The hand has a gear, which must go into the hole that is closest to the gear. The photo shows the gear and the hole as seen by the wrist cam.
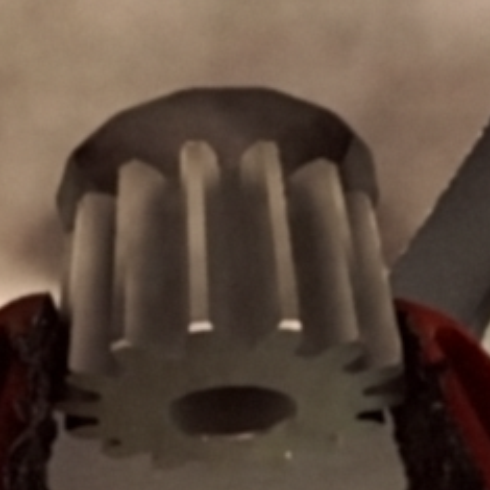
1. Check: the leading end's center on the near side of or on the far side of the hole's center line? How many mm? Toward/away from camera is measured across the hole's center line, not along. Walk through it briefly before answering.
Leading end at (221, 246), hole at (219, 210)
Gap along the axis ≈ 2.6 mm
Pushed straight in, it lands at (220, 231)
Its miss has a component of 21.0 px to the far side
Scale that way ≈ 4.65 px/mm
Offset = 21.0 / 4.65 = 4.5 mm
Answer: Far side, 4.5 mm
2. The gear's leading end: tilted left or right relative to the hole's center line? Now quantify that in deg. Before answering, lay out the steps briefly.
Leading end at (221, 246)
20 mm back along its center line: (228, 377)
If it were straight, that would be at (230, 375)
The difference has a component of 1.2 px left
At about 8.24 px/mm, that's 1.2 / 8.24 = 0.1 mm
Its tail end leans asin(0.1 / 20) = 0° that way
Answer: 0°
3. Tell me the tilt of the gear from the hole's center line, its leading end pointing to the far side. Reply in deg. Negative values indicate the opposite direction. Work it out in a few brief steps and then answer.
Leading end at (221, 246)
20 mm back along its center line: (228, 377)
If it were straight, that would be at (230, 375)
The difference has a component of 1.5 px to the far side
At about 3.8 px/mm, that's 1.5 / 3.8 = 0.4 mm
Its tail end leans asin(0.4 / 20) = 1° that way, so its leading end points to the near side
Answer: -1
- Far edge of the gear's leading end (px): (226, 325)
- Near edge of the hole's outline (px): (209, 86)
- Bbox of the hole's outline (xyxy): [57, 87, 377, 300]
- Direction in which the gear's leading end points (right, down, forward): [0.02, -0.72, 0.69]
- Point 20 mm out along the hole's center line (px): (227, 338)
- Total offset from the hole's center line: 4.5 mm
